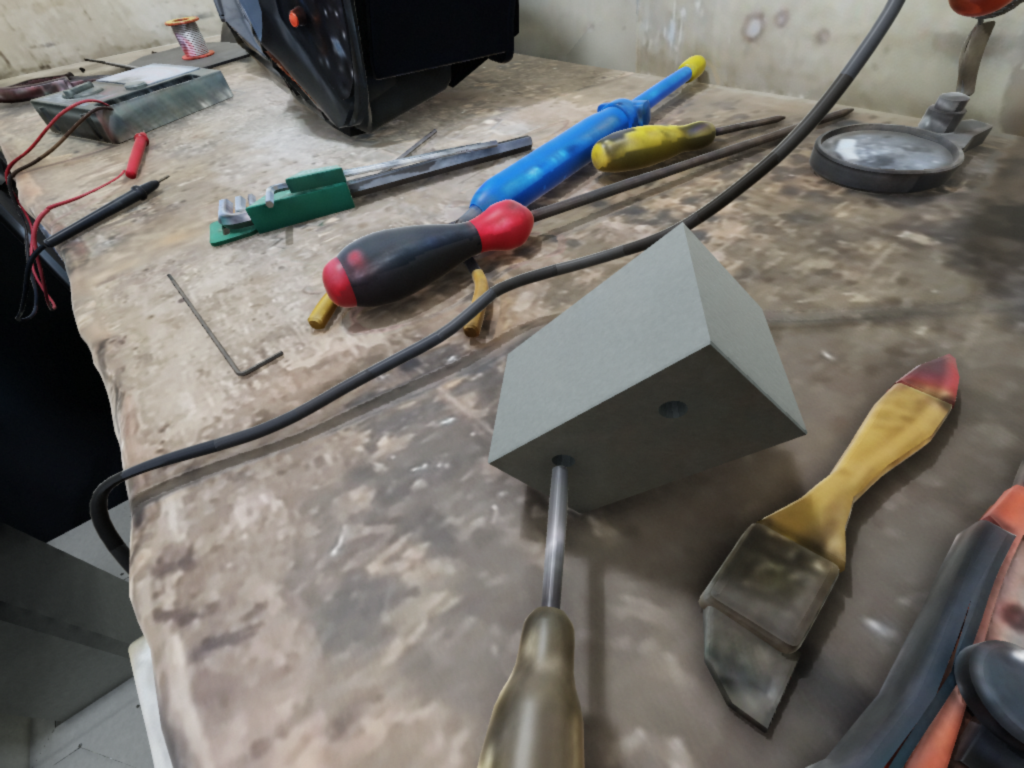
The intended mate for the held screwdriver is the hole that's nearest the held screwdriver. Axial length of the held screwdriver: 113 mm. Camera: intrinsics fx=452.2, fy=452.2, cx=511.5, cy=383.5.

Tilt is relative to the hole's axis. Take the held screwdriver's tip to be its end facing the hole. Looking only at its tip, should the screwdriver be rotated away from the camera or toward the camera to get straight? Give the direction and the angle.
Toward the camera, 4°
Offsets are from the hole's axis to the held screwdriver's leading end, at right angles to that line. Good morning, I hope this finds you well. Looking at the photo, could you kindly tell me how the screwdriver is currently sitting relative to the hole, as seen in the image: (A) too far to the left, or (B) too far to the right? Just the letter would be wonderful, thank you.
A
